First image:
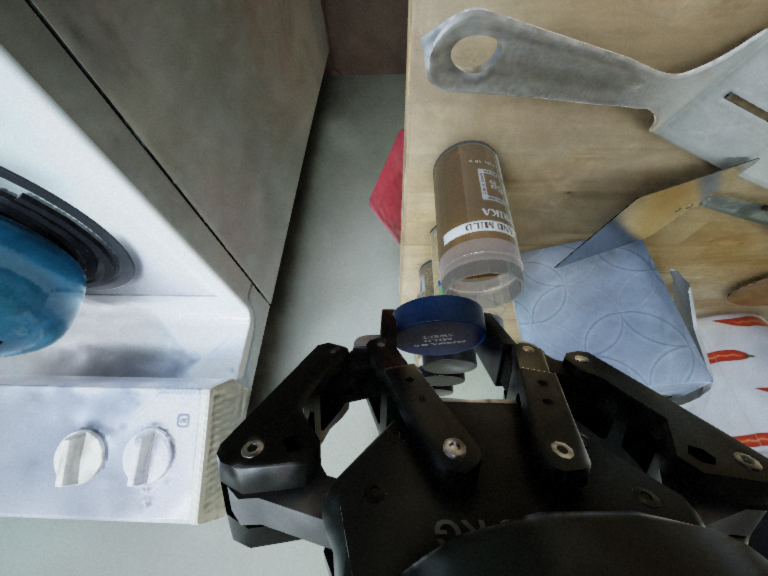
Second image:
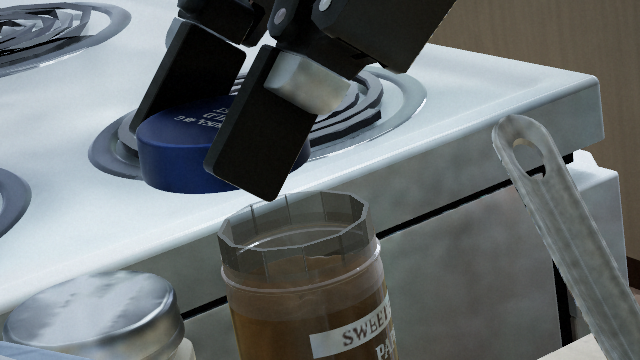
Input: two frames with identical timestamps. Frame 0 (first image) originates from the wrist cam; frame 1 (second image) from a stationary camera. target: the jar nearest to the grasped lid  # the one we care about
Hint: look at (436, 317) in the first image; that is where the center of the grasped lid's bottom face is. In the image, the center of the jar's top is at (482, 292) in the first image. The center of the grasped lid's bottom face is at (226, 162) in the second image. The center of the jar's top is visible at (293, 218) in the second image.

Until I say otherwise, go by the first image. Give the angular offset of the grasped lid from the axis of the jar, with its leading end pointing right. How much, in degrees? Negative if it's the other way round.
-2

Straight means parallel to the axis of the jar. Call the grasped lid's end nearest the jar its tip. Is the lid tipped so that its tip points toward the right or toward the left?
Its tip points toward the left.

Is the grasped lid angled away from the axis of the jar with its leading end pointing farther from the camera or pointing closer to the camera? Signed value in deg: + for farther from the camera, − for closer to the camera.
1

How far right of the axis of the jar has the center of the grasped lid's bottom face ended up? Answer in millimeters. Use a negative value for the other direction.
-25.6

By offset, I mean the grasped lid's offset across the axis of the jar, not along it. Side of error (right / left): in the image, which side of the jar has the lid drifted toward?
Left
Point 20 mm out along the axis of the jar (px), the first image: (488, 327)
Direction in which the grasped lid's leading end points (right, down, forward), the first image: [0.00, -0.85, 0.52]
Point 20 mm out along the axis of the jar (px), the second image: (280, 150)
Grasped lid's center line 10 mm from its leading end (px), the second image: (221, 129)
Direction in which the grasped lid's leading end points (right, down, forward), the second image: [0.12, 0.93, 0.34]
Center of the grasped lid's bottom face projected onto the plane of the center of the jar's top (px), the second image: (234, 203)
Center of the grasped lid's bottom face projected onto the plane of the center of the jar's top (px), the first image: (434, 296)
